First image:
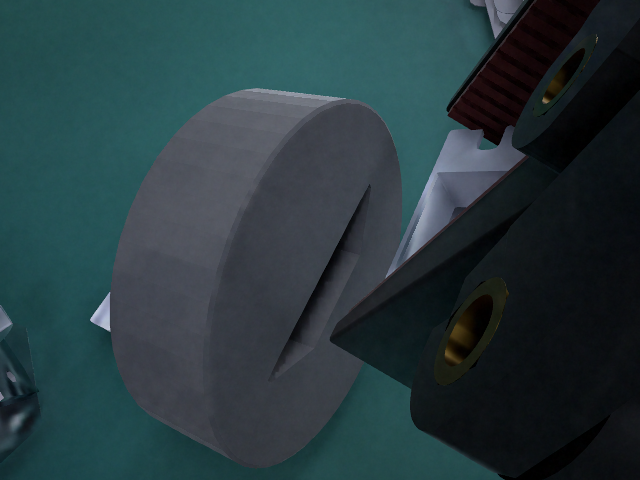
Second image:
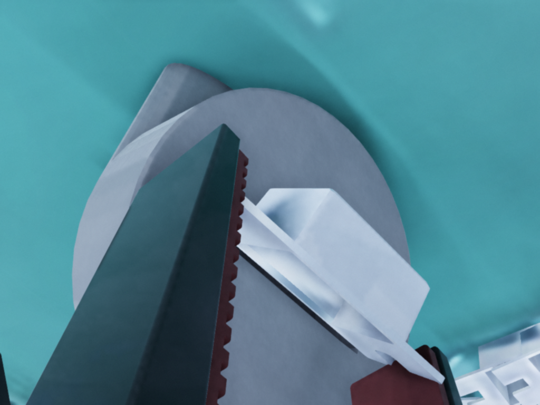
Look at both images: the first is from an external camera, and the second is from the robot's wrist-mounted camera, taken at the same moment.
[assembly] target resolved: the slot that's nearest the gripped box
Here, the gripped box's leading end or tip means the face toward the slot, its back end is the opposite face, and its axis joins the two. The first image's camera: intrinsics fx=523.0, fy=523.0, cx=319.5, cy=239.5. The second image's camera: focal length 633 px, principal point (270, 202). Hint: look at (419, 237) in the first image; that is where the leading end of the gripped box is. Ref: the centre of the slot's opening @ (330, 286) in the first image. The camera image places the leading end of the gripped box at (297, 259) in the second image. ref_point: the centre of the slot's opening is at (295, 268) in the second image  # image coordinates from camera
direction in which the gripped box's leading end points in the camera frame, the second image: [-0.53, 0.02, 0.85]
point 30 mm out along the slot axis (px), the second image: (382, 255)
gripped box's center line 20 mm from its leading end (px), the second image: (355, 265)
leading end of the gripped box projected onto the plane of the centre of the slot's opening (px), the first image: (344, 219)
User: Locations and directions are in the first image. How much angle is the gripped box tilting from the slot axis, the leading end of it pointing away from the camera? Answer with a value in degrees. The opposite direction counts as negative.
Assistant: +10.6
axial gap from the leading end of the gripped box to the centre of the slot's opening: 21.5 mm
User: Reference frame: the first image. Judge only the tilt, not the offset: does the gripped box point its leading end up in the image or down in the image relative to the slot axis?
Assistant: down
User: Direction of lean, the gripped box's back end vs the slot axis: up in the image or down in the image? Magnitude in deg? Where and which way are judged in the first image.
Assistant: up, 6.2°
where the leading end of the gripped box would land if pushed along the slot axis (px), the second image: (239, 269)
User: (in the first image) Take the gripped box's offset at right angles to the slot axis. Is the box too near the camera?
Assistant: Yes
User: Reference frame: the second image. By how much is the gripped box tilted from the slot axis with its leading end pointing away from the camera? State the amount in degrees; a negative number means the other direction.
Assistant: +8.9
